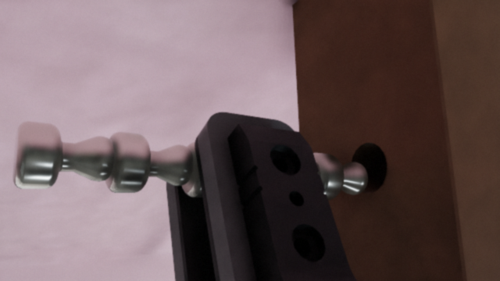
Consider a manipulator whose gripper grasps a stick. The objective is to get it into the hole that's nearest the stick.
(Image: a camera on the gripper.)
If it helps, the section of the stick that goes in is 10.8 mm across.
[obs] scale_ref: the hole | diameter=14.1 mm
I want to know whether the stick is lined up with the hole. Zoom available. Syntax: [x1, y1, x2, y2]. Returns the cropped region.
[310, 100, 440, 230]
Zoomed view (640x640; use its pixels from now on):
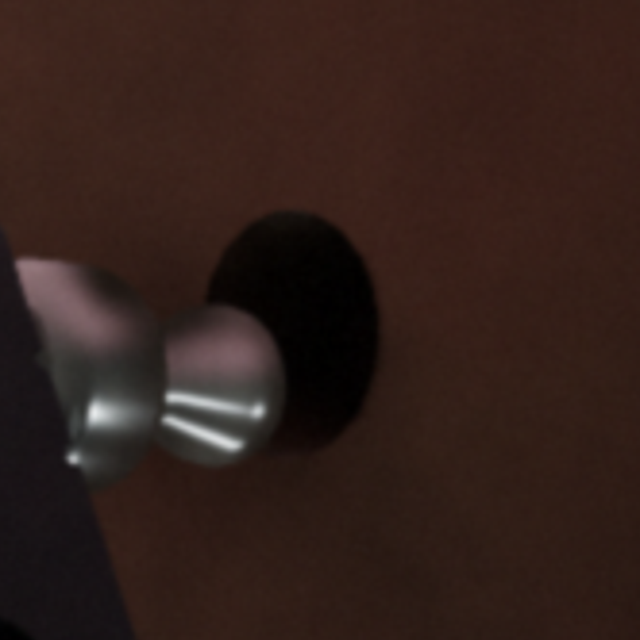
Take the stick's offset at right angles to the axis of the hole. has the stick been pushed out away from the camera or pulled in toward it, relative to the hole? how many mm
pulled in toward the camera, 1.9 mm
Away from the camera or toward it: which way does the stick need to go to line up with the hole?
away
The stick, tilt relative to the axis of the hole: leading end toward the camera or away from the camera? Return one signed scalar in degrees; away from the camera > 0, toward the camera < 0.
2
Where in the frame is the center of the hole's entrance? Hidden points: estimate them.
(285, 333)
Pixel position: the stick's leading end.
(240, 386)
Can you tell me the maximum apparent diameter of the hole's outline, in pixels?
248 px
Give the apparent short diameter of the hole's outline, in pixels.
177 px
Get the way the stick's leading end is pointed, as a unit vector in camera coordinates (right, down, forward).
[0.86, 0.08, 0.50]
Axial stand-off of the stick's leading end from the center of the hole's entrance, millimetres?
4.9 mm
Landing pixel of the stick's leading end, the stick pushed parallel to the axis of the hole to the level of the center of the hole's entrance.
(308, 388)
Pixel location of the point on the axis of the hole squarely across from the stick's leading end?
(218, 330)
